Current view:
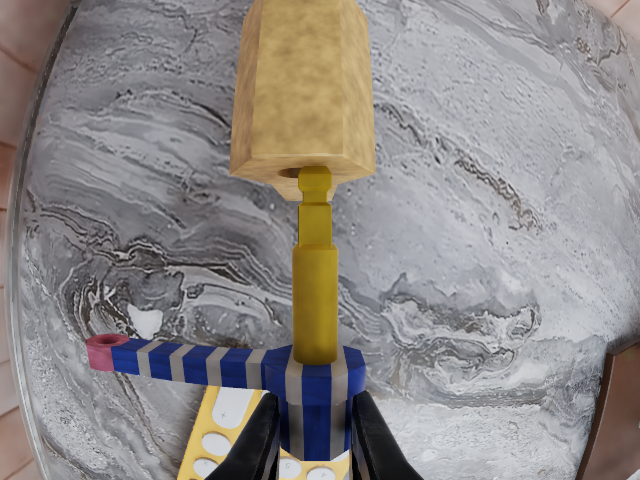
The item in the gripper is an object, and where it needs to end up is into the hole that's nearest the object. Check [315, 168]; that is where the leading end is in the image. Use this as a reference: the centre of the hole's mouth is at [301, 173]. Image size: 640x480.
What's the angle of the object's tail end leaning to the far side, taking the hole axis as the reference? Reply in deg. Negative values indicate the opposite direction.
1

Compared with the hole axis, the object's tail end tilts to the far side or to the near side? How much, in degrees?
far side, 1°

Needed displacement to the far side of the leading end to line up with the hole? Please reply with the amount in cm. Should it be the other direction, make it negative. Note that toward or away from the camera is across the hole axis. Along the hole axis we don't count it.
1.03

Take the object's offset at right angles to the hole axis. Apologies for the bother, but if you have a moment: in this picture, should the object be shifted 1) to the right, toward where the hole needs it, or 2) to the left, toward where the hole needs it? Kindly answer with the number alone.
2
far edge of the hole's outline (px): [301, 178]
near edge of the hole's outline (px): [301, 167]
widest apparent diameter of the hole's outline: 50 px
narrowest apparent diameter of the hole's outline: 11 px
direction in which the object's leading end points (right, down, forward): [0.00, -1.00, 0.00]
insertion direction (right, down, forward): [0.00, -1.00, 0.01]
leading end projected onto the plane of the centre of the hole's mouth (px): [315, 165]
